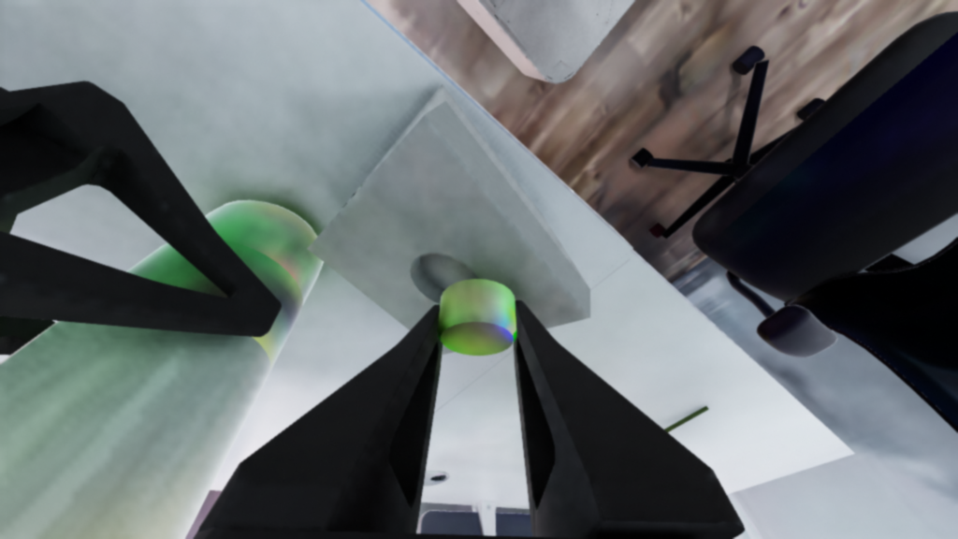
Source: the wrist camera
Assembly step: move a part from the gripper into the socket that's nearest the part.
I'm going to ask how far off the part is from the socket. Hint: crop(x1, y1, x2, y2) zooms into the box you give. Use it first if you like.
crop(340, 200, 640, 500)
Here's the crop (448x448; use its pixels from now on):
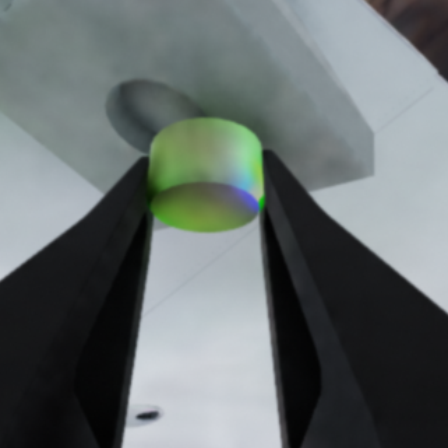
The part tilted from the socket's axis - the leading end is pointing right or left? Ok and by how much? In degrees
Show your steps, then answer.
Leading end at (206, 152)
10 mm back along its center line: (205, 184)
If it were straight, that would be at (195, 181)
The difference has a component of 10.7 px right
At about 3.87 px/mm, that's 10.7 / 3.87 = 2.8 mm
Its rear end leans asin(2.8 / 10) = 16° that way, so its leading end points left
Answer: left, 16°
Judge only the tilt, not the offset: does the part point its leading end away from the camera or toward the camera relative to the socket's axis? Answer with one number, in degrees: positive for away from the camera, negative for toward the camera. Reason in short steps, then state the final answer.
Leading end at (206, 152)
10 mm back along its center line: (205, 184)
If it were straight, that would be at (195, 181)
The difference has a component of 0.4 px away from the camera
At about 2.23 px/mm, that's 0.4 / 2.23 = 0.2 mm
Its rear end leans asin(0.2 / 10) = 1° that way, so its leading end points toward the camera
Answer: -1
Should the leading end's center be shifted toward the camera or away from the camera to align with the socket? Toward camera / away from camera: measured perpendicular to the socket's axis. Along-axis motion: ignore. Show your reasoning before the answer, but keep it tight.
Leading end at (206, 152), socket at (157, 123)
Gap along the axis ≈ 9.5 mm
Pushed straight in, it lands at (215, 128)
Its miss has a component of 19.6 px toward the camera
Scale that way ≈ 2.19 px/mm
Offset = 19.6 / 2.19 = 8.9 mm
Answer: away
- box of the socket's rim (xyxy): [104, 78, 212, 161]
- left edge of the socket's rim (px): (105, 100)
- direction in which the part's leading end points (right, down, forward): [0.02, -0.76, 0.65]
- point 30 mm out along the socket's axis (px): (115, 205)
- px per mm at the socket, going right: 3.3
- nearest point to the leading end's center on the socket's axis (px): (145, 146)
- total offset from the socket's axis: 18.6 mm
